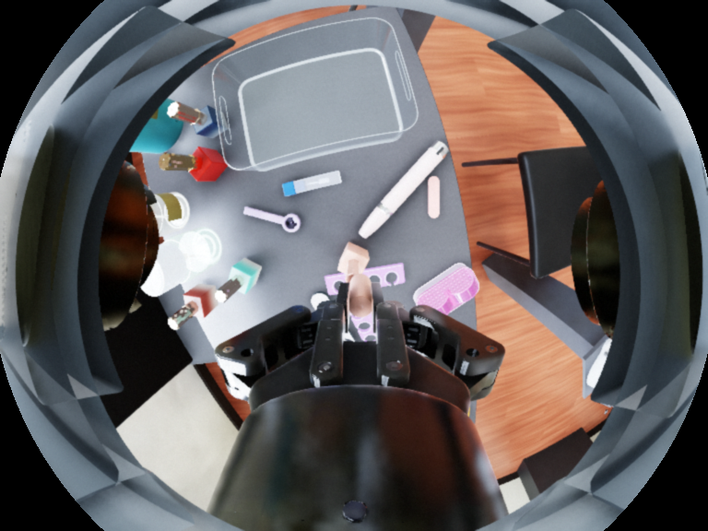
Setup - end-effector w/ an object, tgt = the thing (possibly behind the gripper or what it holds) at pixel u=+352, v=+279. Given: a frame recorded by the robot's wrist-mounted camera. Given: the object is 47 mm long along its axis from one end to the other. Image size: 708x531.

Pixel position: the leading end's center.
[360, 283]

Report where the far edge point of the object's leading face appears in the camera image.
[360, 293]

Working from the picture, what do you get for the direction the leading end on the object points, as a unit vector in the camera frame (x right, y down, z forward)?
[0.02, -0.27, 0.96]

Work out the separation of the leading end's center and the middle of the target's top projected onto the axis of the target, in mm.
4.2 mm

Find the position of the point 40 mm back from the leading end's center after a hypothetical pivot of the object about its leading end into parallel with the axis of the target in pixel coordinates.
[361, 304]

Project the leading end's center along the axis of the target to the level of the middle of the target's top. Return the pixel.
[360, 281]

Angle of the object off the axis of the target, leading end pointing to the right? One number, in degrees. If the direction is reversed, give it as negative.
1

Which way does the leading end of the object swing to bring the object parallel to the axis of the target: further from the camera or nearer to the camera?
nearer

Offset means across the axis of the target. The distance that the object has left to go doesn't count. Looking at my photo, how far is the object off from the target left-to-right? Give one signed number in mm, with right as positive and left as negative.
+6.4 mm

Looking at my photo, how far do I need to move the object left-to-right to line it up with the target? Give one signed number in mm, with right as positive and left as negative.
-6.4 mm

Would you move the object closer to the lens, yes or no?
Yes

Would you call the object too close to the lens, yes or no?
No
